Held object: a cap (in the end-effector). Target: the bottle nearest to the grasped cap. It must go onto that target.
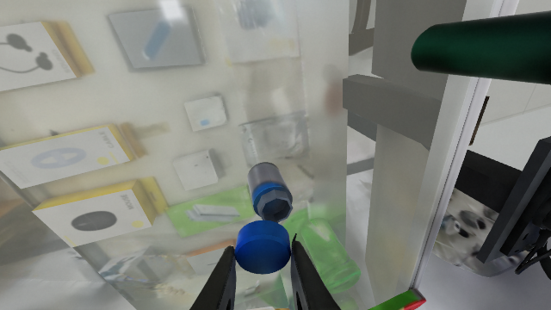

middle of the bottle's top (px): (276, 210)
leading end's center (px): (263, 239)
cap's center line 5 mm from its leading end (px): (263, 248)
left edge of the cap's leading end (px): (237, 244)
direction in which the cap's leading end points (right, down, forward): [-0.04, -0.45, 0.89]
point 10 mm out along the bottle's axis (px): (280, 223)
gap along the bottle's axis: 19 mm
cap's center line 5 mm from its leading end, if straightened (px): (265, 248)
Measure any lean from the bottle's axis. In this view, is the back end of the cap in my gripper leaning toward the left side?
Yes
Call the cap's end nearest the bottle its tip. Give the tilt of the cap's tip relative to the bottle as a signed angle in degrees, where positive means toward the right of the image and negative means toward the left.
+12°
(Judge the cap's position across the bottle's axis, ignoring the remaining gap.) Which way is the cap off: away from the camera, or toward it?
toward
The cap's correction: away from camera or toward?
Away from the camera.
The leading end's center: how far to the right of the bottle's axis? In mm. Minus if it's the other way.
-11
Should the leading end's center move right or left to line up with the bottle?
right
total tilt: 12°
